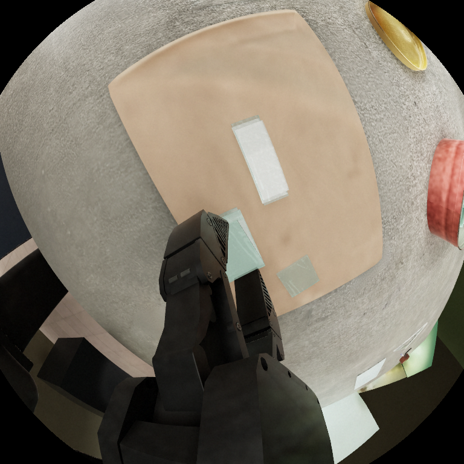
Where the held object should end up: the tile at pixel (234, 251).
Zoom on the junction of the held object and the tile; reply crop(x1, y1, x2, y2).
crop(160, 180, 300, 320)
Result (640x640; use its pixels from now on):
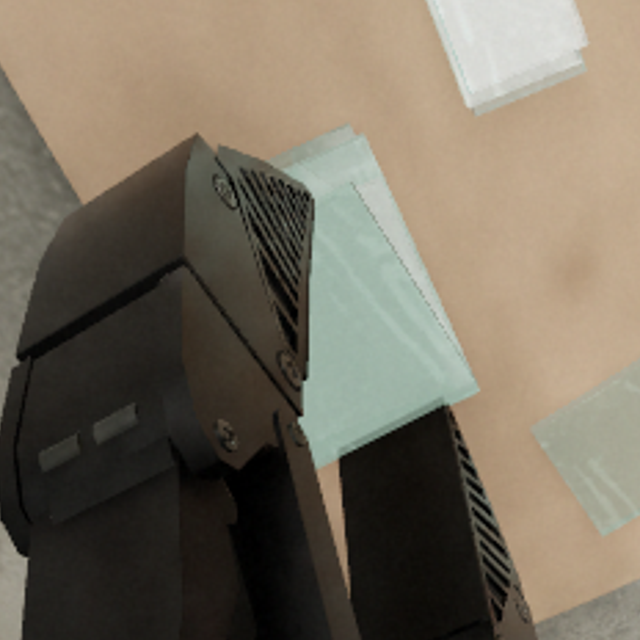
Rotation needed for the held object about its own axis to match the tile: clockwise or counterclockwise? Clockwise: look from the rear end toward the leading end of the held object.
Clockwise
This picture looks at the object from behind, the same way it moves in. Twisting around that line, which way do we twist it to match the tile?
Clockwise.
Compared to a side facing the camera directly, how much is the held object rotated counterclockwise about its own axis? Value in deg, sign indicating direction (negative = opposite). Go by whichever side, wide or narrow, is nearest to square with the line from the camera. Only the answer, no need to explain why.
30
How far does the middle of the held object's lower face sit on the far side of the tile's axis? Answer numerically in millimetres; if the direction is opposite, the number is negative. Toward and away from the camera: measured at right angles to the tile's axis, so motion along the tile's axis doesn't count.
-5.4
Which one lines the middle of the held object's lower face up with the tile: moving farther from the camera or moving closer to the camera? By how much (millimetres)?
Farther, 5.4 mm
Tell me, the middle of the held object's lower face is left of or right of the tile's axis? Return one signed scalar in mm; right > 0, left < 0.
-3.3
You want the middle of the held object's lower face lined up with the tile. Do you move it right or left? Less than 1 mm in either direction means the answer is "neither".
Right
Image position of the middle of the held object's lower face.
(325, 336)
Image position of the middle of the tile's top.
(338, 324)
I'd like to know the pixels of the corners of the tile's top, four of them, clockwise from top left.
(193, 264), (382, 178), (470, 377), (300, 448)
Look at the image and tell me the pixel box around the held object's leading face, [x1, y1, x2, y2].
[165, 179, 476, 467]
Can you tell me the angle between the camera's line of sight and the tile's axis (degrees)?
28°
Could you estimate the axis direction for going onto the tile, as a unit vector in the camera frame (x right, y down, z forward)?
[-0.08, -0.37, 0.92]
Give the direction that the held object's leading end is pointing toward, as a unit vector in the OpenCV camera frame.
[-0.02, -0.38, 0.93]
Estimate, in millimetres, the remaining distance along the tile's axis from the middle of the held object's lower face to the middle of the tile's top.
14.3 mm
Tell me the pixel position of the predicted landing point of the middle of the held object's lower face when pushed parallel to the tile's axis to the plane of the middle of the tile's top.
(320, 306)
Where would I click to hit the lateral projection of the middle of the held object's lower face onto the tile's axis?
(344, 356)
